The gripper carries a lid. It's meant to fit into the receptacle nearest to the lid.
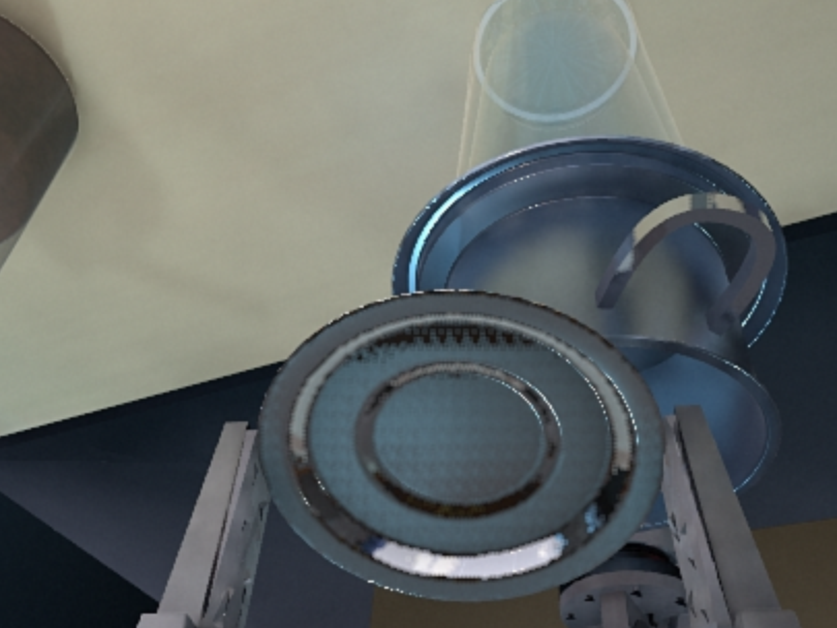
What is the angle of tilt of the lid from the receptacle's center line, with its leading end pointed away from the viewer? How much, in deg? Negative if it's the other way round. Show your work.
Leading end at (457, 438)
10 mm back along its center line: (456, 475)
If it were straight, that would be at (455, 484)
The difference has a component of 7.6 px toward the viewer
At about 3.09 px/mm, that's 7.6 / 3.09 = 2.5 mm
Its tail end leans asin(2.5 / 10) = 14° that way, so its leading end points away from the viewer
Final answer: 14

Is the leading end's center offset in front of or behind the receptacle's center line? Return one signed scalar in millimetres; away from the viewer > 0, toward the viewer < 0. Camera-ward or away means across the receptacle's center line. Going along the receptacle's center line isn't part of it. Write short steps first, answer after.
Leading end at (457, 438), receptacle at (599, 450)
Gap along the axis ≈ 9.0 mm
Pushed straight in, it lands at (458, 400)
Its miss has a component of 52.1 px toward the viewer
Scale that way ≈ 2.93 px/mm
Offset = 52.1 / 2.93 = 17.8 mm
Final answer: -17.8

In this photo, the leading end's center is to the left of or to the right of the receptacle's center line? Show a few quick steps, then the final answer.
Leading end at (457, 438), receptacle at (599, 450)
Gap along the axis ≈ 9.0 mm
Pushed straight in, it lands at (458, 400)
Its miss has a component of 138.0 px to the left
Scale that way ≈ 4.99 px/mm
Offset = 138.0 / 4.99 = 27.7 mm
Final answer: left

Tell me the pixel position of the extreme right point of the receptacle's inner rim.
(765, 449)

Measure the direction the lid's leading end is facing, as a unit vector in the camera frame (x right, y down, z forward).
[0.09, -0.49, 0.87]

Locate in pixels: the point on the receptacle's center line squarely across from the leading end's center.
(603, 488)
